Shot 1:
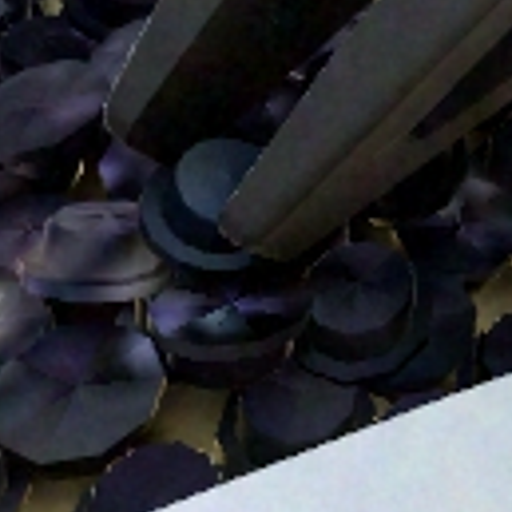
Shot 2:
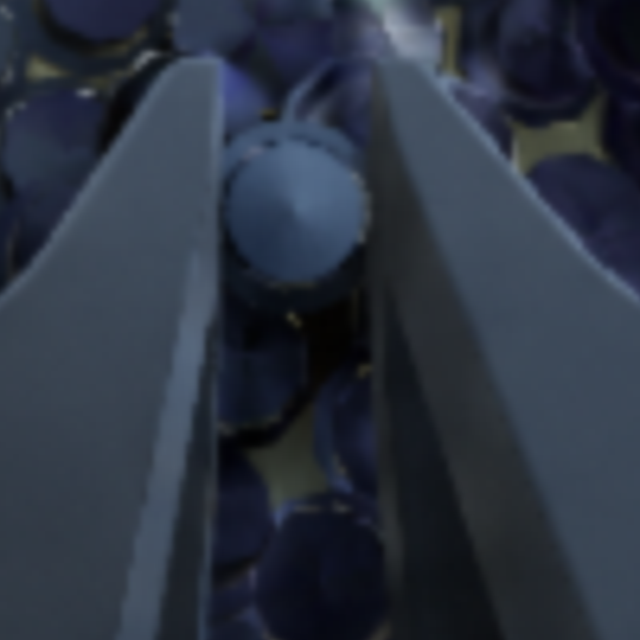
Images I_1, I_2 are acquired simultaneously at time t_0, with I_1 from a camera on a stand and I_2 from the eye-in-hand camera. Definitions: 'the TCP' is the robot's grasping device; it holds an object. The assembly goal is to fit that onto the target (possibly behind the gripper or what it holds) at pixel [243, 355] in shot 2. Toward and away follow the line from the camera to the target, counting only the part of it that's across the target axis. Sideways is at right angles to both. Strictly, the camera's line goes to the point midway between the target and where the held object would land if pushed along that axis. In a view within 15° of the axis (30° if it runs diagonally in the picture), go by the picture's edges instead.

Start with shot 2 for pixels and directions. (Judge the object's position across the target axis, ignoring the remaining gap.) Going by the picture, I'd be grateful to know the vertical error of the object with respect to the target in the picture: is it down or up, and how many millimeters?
Up, 7 mm

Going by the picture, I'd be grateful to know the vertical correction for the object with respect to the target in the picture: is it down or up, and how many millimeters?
Down, 7 mm

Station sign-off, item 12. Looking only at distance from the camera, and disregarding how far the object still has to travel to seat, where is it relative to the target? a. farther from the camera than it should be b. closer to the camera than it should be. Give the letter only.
a

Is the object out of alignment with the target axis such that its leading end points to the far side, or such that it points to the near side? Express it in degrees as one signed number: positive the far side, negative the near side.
14

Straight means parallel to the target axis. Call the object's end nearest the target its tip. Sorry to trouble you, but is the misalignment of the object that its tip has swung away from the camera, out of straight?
Yes

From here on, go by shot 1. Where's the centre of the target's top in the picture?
[297, 217]

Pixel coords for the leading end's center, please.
[214, 216]

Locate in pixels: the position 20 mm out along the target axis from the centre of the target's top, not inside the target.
[312, 52]

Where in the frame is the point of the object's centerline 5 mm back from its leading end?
[230, 178]

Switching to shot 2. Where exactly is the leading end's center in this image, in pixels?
[291, 216]

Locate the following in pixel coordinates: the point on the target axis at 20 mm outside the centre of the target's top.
[324, 325]

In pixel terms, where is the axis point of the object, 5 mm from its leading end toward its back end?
[294, 211]

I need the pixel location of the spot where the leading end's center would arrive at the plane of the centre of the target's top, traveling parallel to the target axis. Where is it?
[269, 229]

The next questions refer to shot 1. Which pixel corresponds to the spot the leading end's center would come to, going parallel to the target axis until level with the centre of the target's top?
[212, 264]
